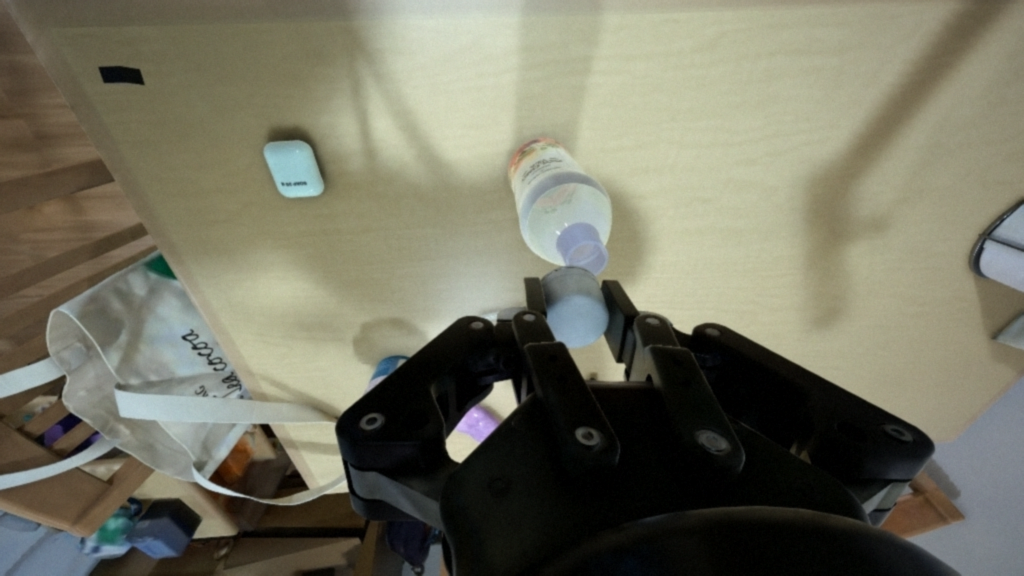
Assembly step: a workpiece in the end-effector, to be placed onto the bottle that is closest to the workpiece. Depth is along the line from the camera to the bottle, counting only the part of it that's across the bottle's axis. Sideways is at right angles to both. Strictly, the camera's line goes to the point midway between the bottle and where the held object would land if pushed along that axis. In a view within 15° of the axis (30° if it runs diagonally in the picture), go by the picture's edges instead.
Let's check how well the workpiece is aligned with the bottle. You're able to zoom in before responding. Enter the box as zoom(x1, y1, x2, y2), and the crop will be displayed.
zoom(460, 180, 660, 380)
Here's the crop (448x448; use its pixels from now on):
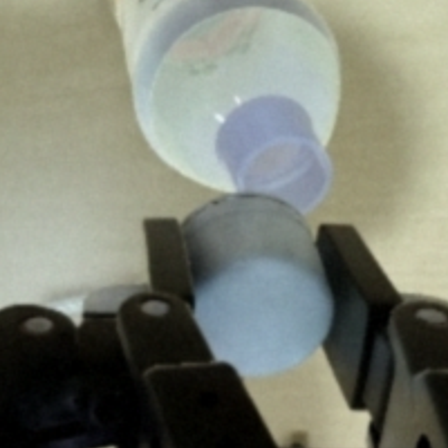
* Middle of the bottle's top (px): [285, 180]
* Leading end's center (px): [240, 254]
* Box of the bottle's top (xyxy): [237, 136, 332, 221]
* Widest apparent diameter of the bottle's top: 99 px
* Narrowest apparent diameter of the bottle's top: 81 px
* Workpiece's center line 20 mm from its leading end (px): [253, 306]
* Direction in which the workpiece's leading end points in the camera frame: [0.00, -0.50, 0.87]
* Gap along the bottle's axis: 35.0 mm
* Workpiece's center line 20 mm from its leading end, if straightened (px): [260, 310]
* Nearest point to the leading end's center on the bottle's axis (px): [324, 255]
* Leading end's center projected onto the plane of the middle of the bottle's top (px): [212, 178]

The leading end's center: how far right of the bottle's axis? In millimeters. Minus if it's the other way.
-16.5

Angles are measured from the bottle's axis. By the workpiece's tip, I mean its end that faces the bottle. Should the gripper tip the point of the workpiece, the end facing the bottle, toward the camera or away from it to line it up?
Toward the camera

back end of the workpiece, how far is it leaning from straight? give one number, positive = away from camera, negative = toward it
-4.2°

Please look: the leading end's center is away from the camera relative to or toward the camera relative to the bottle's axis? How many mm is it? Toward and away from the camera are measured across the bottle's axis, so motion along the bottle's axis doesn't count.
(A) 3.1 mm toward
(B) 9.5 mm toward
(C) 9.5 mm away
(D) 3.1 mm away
B

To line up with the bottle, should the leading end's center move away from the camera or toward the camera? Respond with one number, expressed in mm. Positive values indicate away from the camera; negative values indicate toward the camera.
9.5
